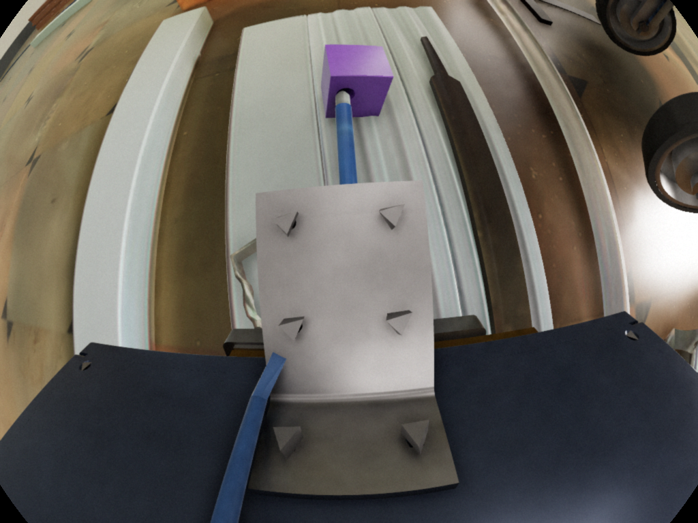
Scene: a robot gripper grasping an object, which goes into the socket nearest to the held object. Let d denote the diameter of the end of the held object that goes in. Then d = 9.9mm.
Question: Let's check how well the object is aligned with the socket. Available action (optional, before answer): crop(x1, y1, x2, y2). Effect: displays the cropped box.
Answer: crop(300, 50, 400, 150)
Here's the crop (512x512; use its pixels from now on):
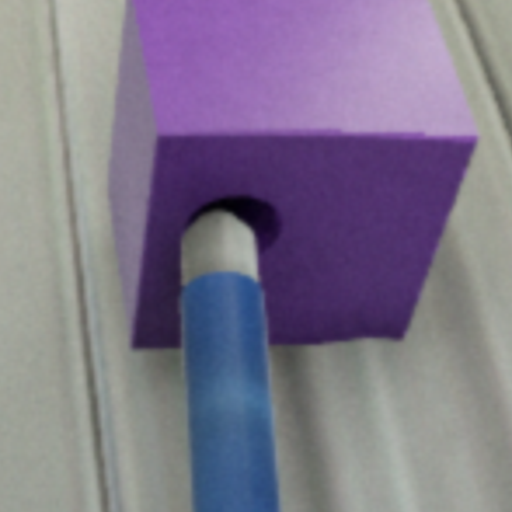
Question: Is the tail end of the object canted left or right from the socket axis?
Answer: left
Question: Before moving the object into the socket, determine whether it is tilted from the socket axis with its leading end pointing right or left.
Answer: right
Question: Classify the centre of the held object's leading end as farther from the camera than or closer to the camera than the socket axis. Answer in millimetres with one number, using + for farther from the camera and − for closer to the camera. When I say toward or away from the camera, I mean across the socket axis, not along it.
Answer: -4.5
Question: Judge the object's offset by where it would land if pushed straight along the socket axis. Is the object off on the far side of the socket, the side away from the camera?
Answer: No
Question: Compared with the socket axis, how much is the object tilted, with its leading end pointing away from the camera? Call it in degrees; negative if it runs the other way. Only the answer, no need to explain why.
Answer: -3.2
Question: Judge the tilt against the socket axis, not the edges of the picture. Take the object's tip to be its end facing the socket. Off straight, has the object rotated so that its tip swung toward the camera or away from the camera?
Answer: Toward the camera
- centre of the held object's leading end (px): [216, 223]
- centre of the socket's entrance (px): [232, 229]
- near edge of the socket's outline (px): [226, 196]
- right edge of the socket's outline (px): [282, 221]
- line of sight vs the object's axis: 49.9°
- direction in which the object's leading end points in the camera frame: [-0.06, -0.99, 0.11]
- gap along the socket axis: 2.5 mm
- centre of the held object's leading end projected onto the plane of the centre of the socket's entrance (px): [213, 209]
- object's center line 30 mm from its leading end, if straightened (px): [252, 405]
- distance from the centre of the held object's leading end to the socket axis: 4.9 mm
